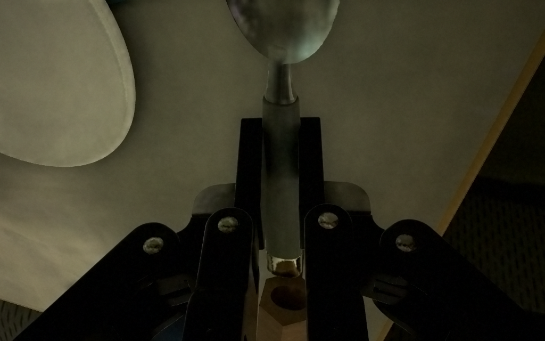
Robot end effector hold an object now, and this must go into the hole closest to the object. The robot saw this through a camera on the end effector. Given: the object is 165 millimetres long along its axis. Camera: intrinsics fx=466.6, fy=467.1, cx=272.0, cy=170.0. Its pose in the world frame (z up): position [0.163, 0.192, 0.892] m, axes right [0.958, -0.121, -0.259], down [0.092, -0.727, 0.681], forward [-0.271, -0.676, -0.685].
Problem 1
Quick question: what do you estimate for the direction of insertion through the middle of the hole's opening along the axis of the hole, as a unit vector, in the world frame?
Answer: [-0.18, -0.98, 0.00]
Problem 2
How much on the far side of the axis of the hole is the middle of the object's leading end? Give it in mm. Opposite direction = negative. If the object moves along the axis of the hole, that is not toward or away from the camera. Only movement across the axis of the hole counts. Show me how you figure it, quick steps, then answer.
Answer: Leading end at [284, 269], hole at [289, 297]
Gap along the axis ≈ 9.3 mm
Pushed straight in, it lands at [282, 280]
Its miss has a component of 16.3 px farther from the camera
Scale that way ≈ 1.94 px/mm
Offset = 16.3 / 1.94 = 8.4 mm
Final answer: 8.4
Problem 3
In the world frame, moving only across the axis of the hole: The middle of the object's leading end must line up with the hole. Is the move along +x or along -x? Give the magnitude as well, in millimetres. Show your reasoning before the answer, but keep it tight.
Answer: Move right ≈ 4.1 mm, along [0.98, -0.18, -0.11]
Move farther from the camera ≈ -8.4 mm, along [-0.11, 0.02, -0.99]
x: 4.1 × 0.98 + -8.4 × -0.11 = 4.9 mm
Final answer: +x, 4.9 mm
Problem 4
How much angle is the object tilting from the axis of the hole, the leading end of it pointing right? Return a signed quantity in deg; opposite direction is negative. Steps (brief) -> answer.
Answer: Leading end at [284, 269]
50 mm back along its center line: [282, 199]
If it were straight, that would be at [293, 196]
The difference has a component of 10.2 px left
At about 2.69 px/mm, that's 10.2 / 2.69 = 3.8 mm
Its back end leans asin(3.8 / 50) = 4° that way, so its leading end points right
Final answer: 4
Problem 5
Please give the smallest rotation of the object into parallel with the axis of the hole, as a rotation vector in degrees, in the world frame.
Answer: [-3, 1, -4]
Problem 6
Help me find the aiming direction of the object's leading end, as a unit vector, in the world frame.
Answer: [-0.11, -0.99, -0.06]
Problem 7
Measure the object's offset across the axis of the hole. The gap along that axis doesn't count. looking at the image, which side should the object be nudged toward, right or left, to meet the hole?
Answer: right
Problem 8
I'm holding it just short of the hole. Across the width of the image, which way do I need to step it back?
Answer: To the right.
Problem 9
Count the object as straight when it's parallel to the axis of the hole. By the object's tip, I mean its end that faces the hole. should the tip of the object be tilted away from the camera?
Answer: no
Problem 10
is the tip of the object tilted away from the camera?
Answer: yes
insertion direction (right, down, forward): [-0.05, 0.70, 0.71]
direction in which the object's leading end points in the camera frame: [0.03, 0.67, 0.74]
